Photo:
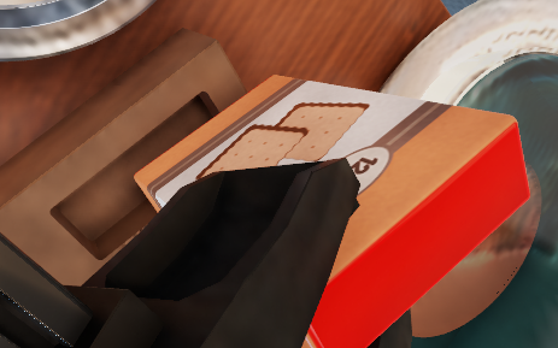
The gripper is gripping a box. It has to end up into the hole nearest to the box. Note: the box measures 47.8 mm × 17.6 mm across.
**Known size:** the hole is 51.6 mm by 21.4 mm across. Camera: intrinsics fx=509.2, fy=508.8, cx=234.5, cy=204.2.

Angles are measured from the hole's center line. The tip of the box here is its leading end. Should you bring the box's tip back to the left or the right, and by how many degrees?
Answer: The right, 2.7°
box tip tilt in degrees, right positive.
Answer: -2.7
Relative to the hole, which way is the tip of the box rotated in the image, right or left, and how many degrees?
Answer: Left, 2.7 degrees
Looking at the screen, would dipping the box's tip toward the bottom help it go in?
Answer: No
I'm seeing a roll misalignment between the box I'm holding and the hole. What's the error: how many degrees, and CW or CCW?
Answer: 5.1° CW
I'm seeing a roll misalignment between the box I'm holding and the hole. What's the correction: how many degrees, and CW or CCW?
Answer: 5.1° CCW
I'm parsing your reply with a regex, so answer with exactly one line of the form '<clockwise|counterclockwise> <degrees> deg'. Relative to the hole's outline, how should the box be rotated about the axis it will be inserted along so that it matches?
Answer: counterclockwise 5.1 deg
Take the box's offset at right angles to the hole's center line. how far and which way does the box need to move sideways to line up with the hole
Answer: 18.5 mm left
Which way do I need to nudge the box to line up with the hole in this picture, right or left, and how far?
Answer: Left, 18.5 mm
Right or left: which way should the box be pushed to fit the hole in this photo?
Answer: It should be pushed to the left.
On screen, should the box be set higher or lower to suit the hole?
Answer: lower
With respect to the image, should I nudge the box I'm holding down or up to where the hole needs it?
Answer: down
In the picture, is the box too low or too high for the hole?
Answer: It's too high in the picture.
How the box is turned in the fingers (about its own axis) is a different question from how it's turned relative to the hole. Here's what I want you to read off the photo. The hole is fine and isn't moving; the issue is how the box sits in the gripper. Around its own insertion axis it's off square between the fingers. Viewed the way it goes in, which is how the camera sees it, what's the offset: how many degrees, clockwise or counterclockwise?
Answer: 6.2 degrees clockwise
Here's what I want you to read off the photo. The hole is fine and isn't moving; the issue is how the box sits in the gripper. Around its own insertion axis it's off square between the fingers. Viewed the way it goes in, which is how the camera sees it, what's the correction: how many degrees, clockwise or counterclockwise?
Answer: 6.2 degrees counterclockwise
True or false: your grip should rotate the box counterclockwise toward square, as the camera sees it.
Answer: True
